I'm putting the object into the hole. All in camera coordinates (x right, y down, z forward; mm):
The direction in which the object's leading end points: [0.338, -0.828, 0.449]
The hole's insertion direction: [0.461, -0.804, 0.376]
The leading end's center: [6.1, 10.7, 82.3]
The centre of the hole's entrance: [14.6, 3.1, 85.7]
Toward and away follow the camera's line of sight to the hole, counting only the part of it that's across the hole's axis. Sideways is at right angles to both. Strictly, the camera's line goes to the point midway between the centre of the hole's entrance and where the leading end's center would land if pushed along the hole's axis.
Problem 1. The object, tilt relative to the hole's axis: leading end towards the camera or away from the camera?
away
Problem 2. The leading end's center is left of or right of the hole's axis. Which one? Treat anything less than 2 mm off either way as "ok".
left
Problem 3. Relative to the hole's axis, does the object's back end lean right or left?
right
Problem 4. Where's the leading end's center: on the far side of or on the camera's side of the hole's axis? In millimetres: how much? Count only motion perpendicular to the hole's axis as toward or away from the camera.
far side, 0.3 mm
